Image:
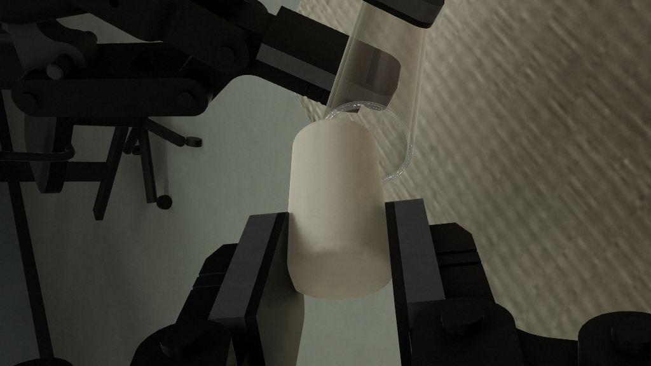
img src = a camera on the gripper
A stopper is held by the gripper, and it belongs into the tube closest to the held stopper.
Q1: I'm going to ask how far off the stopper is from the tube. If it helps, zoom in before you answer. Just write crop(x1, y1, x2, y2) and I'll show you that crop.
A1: crop(170, 10, 520, 360)
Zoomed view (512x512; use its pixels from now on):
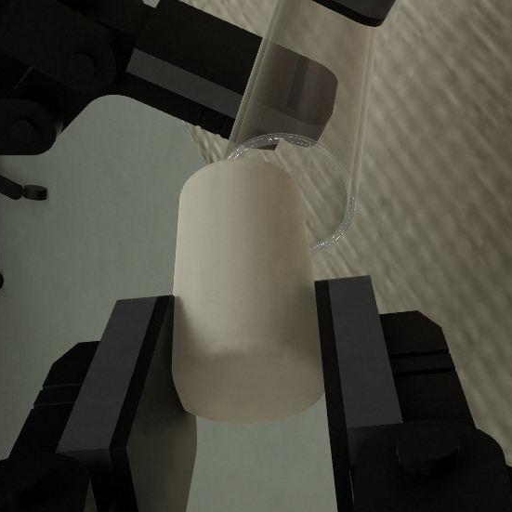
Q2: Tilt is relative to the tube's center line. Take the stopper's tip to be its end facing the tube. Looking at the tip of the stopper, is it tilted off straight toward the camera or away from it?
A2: Toward
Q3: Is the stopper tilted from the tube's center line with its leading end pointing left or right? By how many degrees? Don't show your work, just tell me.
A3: 14° left
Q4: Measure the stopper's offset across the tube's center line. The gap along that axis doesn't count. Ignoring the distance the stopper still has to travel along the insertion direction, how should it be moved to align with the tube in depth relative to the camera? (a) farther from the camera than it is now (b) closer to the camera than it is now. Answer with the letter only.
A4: a
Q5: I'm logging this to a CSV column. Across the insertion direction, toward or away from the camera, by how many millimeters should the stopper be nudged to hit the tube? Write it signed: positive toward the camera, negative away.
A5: -2
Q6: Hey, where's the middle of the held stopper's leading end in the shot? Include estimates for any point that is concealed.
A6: (240, 193)
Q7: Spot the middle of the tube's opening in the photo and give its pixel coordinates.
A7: (284, 200)
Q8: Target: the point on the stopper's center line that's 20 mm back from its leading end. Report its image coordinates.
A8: (245, 319)
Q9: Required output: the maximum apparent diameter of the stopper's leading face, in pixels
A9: 121
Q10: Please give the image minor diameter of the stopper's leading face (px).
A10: 76
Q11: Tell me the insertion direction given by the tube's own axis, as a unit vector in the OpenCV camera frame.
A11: [0.17, -0.57, 0.80]
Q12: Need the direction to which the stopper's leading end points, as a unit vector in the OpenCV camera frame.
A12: [-0.02, -0.81, 0.59]
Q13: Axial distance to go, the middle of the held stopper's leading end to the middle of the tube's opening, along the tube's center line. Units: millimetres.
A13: 4 mm
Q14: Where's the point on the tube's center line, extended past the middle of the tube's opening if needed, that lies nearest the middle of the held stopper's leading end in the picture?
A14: (280, 218)
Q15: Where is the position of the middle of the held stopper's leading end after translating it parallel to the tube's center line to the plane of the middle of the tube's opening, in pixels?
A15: (245, 177)
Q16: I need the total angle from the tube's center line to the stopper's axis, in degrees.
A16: 21
